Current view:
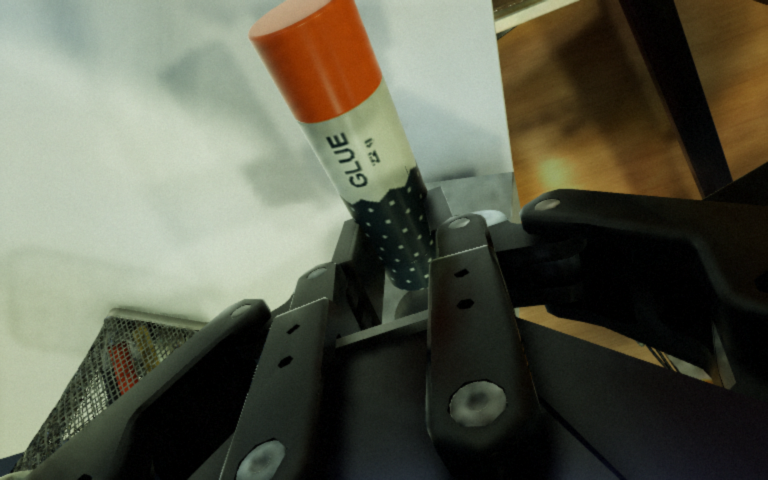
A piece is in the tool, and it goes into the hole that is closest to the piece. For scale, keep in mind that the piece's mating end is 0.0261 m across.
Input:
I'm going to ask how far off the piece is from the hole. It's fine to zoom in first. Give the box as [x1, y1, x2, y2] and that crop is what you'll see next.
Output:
[290, 70, 650, 430]
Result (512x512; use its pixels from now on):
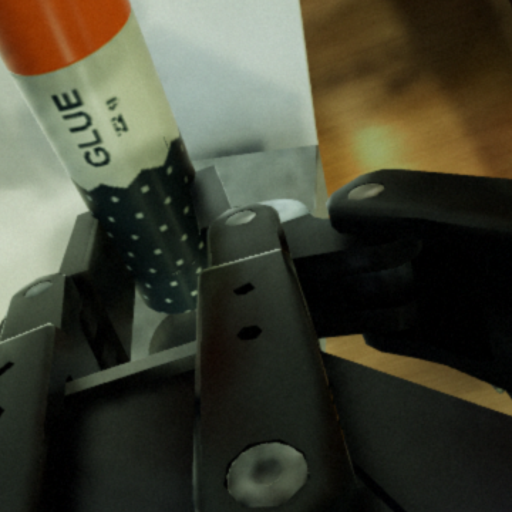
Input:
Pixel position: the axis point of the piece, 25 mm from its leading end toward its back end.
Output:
(150, 211)
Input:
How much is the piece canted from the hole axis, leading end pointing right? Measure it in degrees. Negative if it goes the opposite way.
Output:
0.6
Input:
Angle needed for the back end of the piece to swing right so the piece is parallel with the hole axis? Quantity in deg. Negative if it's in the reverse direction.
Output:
0.6
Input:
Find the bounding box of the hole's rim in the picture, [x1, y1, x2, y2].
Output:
[148, 300, 253, 393]
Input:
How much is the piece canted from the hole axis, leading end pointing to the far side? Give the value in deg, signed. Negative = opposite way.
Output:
-0.6
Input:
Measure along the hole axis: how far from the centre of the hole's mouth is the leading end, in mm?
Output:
24.5 mm
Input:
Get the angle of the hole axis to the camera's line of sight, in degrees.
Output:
36.1
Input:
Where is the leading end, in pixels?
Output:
(182, 275)
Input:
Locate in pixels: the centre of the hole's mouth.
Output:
(199, 344)
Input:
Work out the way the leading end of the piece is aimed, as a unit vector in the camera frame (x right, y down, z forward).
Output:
[0.36, 0.65, 0.66]
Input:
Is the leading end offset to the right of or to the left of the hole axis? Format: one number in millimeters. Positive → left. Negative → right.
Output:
-4.3
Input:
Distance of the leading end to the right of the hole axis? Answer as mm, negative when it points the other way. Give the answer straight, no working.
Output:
4.3
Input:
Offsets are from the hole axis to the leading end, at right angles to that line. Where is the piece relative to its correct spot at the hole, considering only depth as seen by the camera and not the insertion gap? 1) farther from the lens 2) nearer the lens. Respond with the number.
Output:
1
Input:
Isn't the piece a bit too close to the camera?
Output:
No
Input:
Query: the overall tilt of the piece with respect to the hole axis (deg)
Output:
0.9
